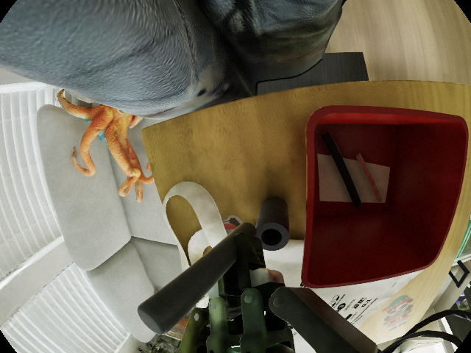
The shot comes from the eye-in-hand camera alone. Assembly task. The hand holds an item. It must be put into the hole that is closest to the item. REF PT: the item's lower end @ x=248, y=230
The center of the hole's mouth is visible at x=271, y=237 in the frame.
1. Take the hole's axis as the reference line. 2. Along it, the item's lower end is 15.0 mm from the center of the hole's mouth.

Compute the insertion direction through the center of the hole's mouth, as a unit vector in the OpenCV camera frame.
[0.22, -0.31, 0.93]
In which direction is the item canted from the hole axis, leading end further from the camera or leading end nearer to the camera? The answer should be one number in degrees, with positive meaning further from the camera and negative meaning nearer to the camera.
8.2
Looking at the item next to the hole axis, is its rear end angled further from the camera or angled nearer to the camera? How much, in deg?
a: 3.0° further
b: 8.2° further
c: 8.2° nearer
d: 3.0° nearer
c
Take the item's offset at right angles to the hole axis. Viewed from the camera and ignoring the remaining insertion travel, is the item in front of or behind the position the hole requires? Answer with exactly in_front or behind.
in_front
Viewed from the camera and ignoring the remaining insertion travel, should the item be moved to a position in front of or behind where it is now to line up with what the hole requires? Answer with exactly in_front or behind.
behind
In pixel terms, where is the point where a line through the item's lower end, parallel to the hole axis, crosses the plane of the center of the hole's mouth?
x=250, y=221
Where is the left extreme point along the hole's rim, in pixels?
x=261, y=235
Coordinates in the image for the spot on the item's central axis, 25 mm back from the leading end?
x=234, y=244
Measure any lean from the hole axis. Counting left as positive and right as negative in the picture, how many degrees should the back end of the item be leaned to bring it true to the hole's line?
-12.8°
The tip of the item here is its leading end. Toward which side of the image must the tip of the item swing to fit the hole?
Left
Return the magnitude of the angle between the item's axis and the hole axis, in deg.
15.2
